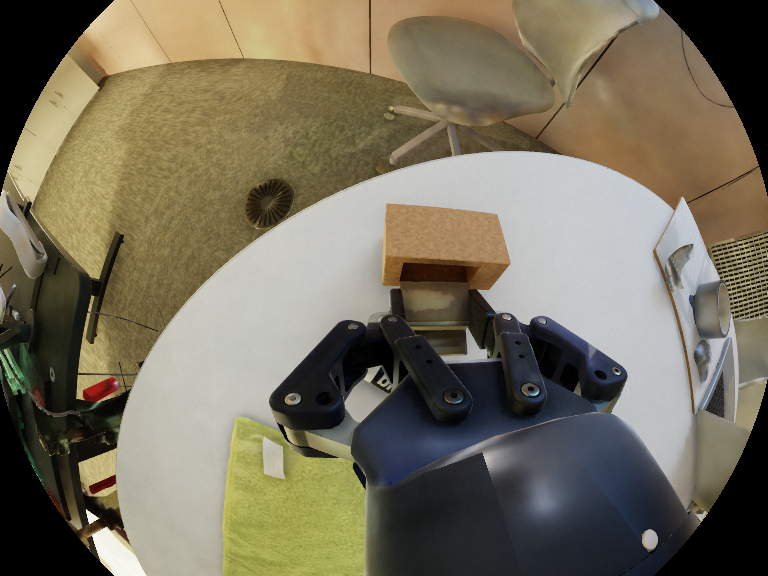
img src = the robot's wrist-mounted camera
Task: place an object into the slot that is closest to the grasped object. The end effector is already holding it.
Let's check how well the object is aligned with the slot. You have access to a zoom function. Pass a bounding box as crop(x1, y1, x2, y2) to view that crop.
crop(370, 250, 520, 400)
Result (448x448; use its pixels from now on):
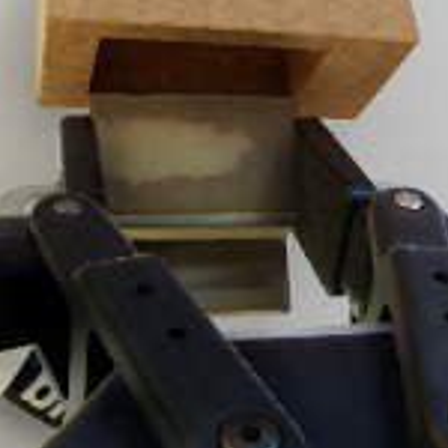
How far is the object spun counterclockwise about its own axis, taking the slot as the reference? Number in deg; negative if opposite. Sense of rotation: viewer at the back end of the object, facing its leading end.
1.1
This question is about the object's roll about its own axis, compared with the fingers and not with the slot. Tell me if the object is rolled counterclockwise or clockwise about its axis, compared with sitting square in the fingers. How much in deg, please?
1.2 deg clockwise
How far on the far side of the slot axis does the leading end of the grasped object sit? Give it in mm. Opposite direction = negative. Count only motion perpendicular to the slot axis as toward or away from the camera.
9.4
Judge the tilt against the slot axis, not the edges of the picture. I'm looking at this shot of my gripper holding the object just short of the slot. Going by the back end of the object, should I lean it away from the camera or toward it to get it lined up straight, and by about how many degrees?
Toward the camera, 4.8°
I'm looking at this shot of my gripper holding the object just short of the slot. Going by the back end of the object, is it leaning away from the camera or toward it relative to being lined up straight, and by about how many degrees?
Away from the camera, 4.8°
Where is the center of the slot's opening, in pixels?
(204, 72)
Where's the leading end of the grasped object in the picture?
(187, 110)
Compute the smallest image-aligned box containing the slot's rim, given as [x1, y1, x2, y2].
[86, 36, 328, 103]
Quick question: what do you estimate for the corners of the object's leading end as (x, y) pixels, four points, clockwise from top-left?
(90, 90), (297, 94), (270, 129), (82, 126)
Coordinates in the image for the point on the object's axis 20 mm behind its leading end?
(193, 202)
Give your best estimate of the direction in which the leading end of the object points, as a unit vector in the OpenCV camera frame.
[0.00, -0.92, 0.38]
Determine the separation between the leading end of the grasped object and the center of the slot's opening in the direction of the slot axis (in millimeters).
3.5
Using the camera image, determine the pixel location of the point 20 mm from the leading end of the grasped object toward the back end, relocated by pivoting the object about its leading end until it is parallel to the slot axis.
(193, 199)
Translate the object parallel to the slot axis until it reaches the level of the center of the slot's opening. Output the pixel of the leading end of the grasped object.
(186, 96)
